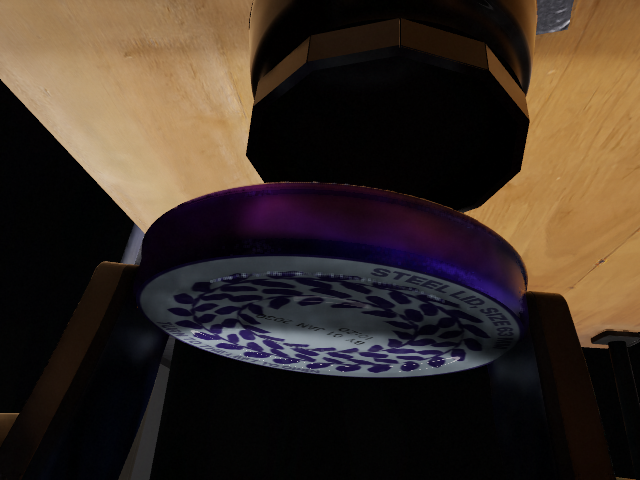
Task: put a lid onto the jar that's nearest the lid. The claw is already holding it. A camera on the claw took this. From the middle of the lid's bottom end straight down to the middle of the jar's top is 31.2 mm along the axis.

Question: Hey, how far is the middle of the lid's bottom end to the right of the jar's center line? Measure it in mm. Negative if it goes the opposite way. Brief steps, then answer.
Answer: Leading end at (329,288), jar at (380,163)
Gap along the axis ≈ 31.2 mm
Pushed straight on, it lands at (340,155)
Its miss has a component of 40.1 px to the left
Scale that way ≈ 4.54 px/mm
Offset = 40.1 / 4.54 = 8.8 mm
So: -8.8

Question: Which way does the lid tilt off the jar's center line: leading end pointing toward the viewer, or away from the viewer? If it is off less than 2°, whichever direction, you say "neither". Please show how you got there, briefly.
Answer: If it were straight, the lid would be seen about 69° from end-on
It's seen about 68° from end-on
Its back end leans 69 - 68 = 1° toward the viewer, so its leading end points away from the viewer
So: neither

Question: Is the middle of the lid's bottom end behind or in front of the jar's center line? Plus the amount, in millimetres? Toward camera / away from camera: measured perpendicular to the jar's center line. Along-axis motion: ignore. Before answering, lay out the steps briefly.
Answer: Leading end at (329,288), jar at (380,163)
Gap along the axis ≈ 31.2 mm
Pushed straight on, it lands at (340,155)
Its miss has a component of 6.6 px toward the viewer
Scale that way ≈ 2.86 px/mm
Offset = 6.6 / 2.86 = 2.3 mm
So: In front, 2.3 mm

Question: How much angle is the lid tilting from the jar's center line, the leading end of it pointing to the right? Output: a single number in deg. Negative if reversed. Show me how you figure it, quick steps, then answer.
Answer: Leading end at (329,288)
10 mm back along its center line: (325,341)
If it were straight, that would be at (325,341)
The difference has a component of 0.3 px to the left
At about 5.7 px/mm, that's 0.3 / 5.7 = 0.1 mm
Its back end leans asin(0.1 / 10) = 1° that way, so its leading end points to the right
So: 1
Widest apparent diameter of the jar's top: 279 px
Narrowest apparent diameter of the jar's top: 182 px
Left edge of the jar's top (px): (247,158)
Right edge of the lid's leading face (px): (515,301)
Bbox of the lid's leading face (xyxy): [142, 178, 527, 340]
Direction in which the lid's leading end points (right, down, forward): [0.09, -0.87, 0.48]
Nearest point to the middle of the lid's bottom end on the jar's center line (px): (376,295)
